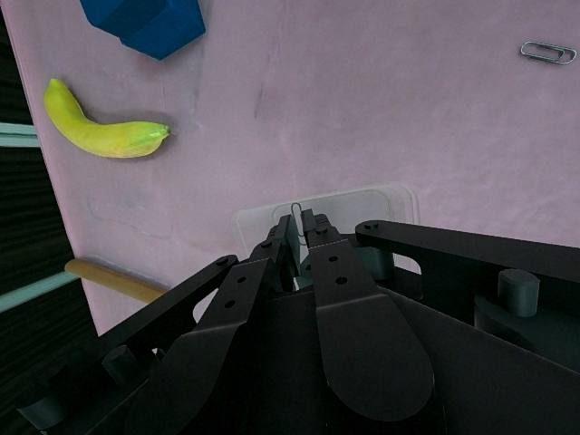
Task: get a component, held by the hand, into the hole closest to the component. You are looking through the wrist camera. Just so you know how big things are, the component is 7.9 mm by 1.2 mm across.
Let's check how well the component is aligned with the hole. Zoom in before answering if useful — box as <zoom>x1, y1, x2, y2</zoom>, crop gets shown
<zoom>260, 190, 360, 290</zoom>
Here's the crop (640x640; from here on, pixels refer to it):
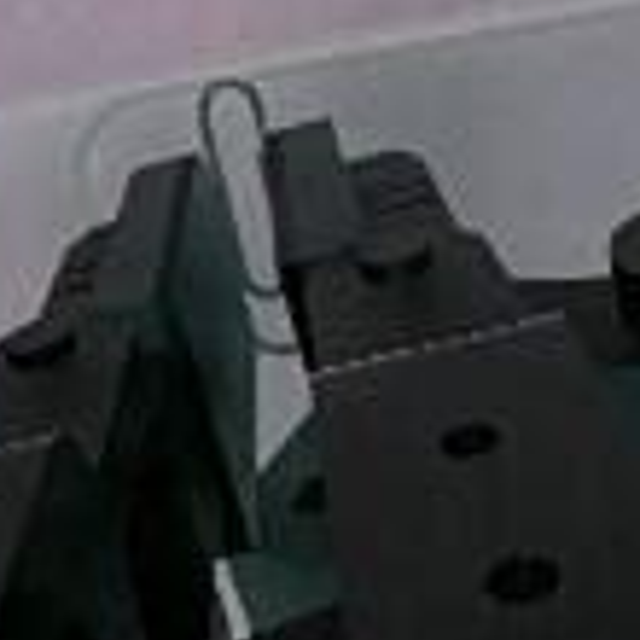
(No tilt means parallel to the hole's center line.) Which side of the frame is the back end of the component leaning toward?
Right
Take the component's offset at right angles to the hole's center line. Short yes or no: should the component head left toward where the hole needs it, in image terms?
No
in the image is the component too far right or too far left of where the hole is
too far left
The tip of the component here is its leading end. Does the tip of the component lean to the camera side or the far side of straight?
It leans to the camera side, by 12°.
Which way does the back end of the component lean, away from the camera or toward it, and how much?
Away from the camera, 12 degrees.
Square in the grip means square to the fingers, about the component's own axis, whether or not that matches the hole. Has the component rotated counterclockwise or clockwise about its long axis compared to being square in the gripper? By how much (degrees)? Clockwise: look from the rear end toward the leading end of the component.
Unclear from this view: probably between 28 degrees clockwise and 6 degrees counterclockwise. I'd look again from closer, or from another side.
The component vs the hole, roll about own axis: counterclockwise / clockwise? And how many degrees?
Unclear from this view: somewhere between 15 degrees clockwise and 20 degrees counterclockwise. A closer look or another angle would help.
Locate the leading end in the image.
x=288, y=356
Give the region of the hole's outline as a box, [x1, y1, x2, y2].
[291, 463, 422, 512]
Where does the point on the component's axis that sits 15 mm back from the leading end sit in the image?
x=250, y=210
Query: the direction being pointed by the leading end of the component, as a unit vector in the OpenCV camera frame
[0.25, 0.97, -0.01]
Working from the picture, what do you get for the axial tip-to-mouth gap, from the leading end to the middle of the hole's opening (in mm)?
16.5
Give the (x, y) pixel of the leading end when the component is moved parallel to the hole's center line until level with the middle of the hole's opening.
x=338, y=501
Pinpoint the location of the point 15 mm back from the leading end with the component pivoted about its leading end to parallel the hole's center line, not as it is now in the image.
x=240, y=217
